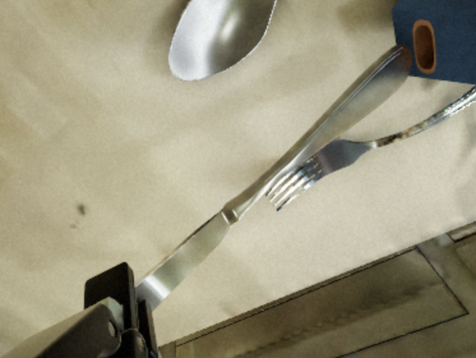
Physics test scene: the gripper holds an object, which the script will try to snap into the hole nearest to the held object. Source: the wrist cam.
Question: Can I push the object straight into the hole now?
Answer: Not yet. Swing the object's back end 7° to the right, pivoting on its leading end. Move the object 3 mm to the right and 5 mm toward the viewer. Then guide it straight in.
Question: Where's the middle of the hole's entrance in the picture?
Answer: [424, 48]
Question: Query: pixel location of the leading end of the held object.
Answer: [408, 56]
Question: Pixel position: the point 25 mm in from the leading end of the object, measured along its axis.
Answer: [372, 88]
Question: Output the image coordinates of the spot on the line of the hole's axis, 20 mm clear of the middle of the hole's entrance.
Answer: [399, 77]
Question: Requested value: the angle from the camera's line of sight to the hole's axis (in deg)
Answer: 47
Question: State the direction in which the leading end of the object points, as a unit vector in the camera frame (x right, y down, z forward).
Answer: [0.75, -0.65, 0.11]
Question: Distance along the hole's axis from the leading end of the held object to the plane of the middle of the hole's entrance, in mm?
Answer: 4 mm
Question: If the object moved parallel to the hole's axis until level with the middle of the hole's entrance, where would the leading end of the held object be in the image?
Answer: [413, 51]
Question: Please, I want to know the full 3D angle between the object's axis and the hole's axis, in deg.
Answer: 7
